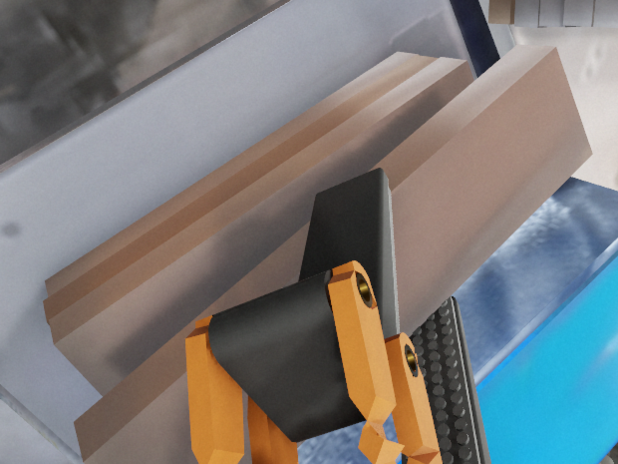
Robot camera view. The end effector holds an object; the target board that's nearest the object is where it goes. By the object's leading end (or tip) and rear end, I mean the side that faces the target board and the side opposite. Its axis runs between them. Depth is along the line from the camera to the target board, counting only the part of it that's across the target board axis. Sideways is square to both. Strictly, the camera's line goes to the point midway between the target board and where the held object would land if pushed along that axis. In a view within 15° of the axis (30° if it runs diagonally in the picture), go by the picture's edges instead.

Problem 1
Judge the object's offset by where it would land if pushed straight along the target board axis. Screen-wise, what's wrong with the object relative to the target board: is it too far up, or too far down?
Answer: It's too far up on the screen.

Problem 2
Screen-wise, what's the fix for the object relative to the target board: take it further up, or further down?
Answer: Take it further down on the screen.

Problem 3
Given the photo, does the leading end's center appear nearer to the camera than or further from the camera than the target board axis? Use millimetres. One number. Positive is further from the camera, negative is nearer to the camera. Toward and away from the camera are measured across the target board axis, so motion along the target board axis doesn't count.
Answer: -2.7

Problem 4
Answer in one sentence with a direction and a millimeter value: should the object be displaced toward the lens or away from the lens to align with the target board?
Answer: It should be displaced 2.7 mm away from the lens.

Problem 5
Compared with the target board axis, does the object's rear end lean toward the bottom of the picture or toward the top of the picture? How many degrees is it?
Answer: Up, 1 degree

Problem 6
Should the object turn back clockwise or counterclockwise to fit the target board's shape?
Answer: clockwise

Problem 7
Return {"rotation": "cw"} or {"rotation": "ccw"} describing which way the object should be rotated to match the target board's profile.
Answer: {"rotation": "cw"}

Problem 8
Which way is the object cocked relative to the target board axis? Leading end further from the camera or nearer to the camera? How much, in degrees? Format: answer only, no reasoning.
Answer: 0 degrees
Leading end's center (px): (362, 256)
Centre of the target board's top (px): (315, 231)
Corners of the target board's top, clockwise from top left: (51, 344), (467, 58), (499, 152), (136, 434)
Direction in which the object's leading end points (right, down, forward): [-0.54, -0.22, 0.81]

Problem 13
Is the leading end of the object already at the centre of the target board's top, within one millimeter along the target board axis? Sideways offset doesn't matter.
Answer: No
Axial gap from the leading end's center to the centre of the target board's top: 35.2 mm
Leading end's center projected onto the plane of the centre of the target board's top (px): (313, 223)
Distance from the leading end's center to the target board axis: 3.4 mm
